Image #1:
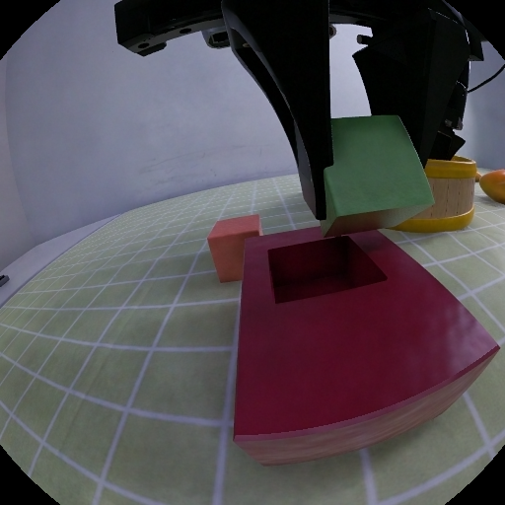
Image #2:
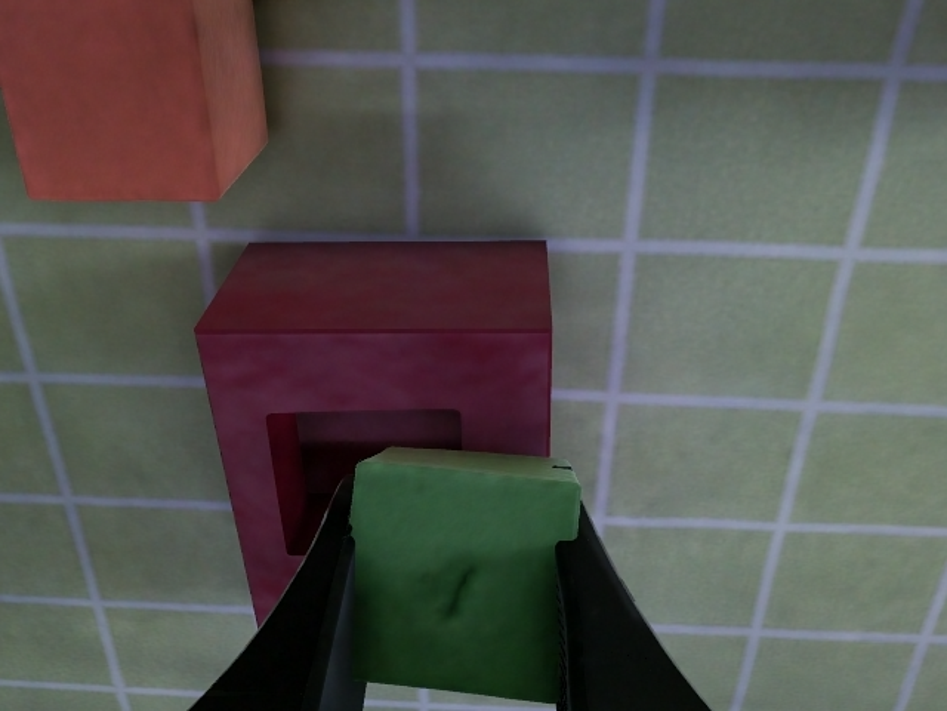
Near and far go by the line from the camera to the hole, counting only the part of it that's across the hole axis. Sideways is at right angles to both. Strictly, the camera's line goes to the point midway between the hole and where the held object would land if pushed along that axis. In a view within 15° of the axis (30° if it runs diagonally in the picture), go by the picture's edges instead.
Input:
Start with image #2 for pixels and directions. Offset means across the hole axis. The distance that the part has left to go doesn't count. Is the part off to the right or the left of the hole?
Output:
It's off to the right.

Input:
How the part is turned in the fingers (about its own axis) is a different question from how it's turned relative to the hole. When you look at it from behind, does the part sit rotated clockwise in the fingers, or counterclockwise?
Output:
clockwise

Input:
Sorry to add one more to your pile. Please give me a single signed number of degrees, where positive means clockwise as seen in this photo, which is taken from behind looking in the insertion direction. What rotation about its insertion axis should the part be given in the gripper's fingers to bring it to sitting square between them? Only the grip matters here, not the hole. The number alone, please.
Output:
-7

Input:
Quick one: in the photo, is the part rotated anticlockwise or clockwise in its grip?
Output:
It's rotated clockwise in its grip.

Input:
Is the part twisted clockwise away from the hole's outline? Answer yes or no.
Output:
Yes

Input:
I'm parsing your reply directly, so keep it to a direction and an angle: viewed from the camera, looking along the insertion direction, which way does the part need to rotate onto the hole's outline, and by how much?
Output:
counterclockwise 6°

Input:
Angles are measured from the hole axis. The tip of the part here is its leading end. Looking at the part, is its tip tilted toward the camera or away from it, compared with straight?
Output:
away

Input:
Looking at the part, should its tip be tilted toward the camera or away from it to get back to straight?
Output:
toward

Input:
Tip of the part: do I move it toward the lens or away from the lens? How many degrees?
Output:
Toward the lens, 34°

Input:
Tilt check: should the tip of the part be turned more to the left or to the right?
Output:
left

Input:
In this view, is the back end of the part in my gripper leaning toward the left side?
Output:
Yes
